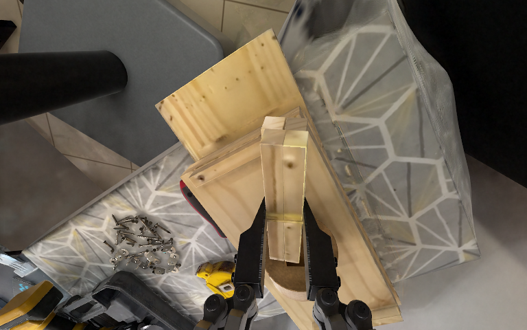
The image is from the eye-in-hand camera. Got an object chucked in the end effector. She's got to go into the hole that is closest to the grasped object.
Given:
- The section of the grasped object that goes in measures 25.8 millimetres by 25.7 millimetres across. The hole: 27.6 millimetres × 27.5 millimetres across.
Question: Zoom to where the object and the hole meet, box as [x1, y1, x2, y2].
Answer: [210, 140, 360, 290]
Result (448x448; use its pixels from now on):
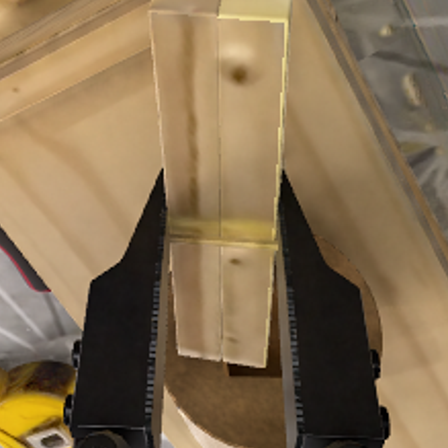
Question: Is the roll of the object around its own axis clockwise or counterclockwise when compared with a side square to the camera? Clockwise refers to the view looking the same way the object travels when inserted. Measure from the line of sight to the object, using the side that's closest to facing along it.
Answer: clockwise
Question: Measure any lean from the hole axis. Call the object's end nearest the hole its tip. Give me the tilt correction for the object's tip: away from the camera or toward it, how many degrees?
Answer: Away from the camera, 10.2°
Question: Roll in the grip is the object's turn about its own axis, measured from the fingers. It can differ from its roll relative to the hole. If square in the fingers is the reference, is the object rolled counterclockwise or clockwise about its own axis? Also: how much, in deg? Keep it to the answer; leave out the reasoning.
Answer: clockwise, 7.6 deg
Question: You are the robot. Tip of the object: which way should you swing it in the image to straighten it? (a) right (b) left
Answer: a
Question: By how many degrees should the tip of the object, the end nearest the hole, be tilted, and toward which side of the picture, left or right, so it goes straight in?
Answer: 6.7° to the right
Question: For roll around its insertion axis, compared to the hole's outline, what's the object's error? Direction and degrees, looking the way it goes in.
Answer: Clockwise 7.0°
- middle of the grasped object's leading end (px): (223, 317)
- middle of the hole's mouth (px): (264, 325)
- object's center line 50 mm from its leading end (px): (222, 203)
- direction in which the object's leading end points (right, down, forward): [0.06, 0.75, 0.66]
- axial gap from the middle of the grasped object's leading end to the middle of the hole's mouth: 7.6 mm
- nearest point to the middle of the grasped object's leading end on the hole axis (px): (262, 316)
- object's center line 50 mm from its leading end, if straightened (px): (203, 241)
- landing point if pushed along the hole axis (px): (225, 326)
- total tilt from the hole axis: 12.2 deg
